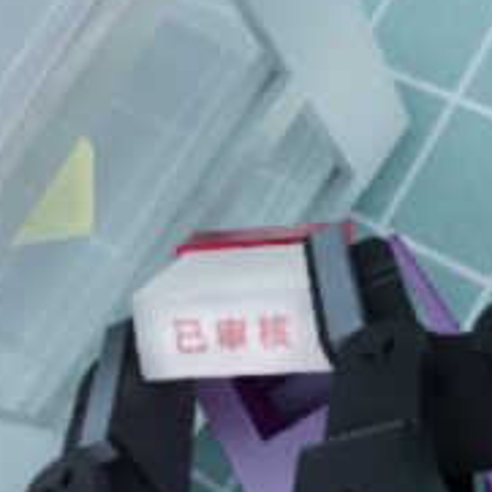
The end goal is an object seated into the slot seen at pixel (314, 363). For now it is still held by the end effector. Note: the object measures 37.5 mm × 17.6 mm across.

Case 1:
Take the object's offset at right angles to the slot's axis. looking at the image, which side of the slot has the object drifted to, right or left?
left

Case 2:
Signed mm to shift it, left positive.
-6.5 mm

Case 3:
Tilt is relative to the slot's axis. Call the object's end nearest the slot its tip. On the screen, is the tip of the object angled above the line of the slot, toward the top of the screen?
Yes

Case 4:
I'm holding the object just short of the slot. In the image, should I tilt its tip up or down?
Down

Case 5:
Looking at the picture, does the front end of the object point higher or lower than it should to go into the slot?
higher

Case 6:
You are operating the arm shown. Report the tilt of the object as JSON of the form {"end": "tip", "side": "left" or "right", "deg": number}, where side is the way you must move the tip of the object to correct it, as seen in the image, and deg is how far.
{"end": "tip", "side": "right", "deg": 10}

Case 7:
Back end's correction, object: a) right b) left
b

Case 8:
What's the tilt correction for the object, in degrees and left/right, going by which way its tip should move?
10° right

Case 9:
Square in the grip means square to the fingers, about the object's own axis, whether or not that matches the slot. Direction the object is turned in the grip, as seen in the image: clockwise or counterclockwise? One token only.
clockwise

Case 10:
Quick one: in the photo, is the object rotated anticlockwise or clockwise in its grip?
It's rotated clockwise in its grip.

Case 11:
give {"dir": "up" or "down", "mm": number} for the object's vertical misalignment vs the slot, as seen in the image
{"dir": "up", "mm": 22.9}

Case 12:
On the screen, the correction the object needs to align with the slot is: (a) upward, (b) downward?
(b) downward

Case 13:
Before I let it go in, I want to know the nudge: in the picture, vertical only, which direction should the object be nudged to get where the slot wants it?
Down

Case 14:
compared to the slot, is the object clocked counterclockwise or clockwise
clockwise
